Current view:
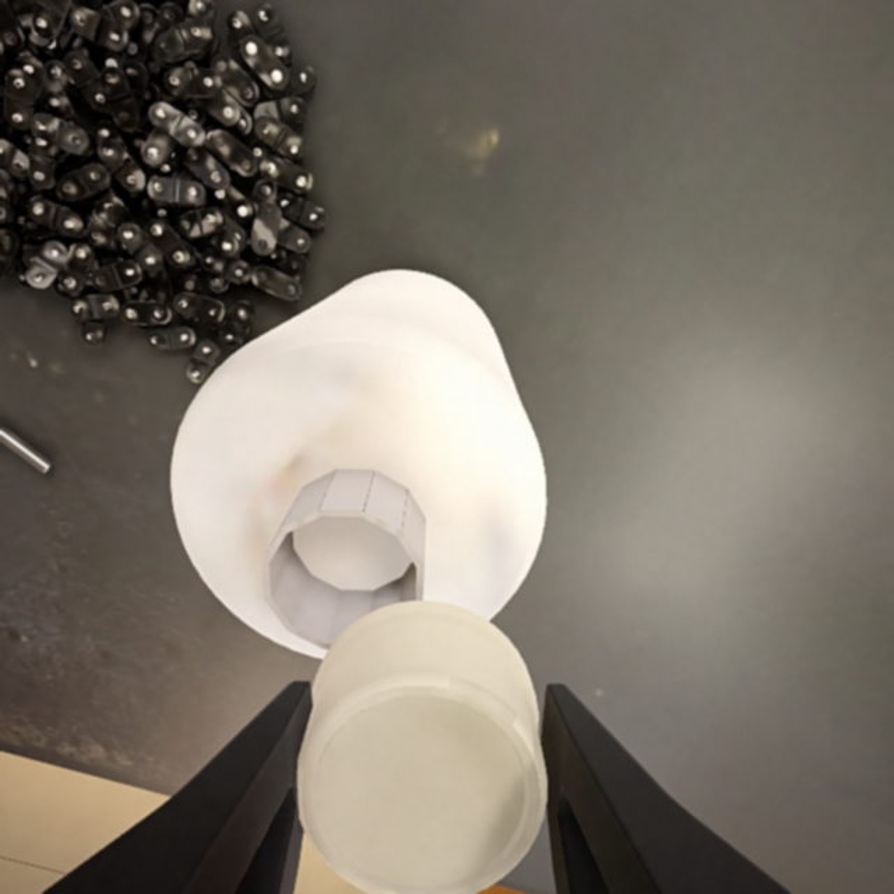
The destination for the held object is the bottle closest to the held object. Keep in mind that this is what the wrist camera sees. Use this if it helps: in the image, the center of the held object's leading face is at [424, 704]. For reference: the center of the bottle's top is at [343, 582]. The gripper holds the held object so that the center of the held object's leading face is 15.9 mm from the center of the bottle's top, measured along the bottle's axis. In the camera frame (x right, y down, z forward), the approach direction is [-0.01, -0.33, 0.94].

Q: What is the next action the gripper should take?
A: Swing the held object's tail end 11.8° away from the camera, pivoting on its leading end. Move the held object 18 mm left and 13 mm towards the camera. Then push it straight on.
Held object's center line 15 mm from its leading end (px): [422, 753]
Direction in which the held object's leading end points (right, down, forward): [-0.01, -0.13, 0.99]
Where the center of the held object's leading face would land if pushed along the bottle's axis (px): [426, 649]
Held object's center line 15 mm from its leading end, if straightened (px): [421, 770]
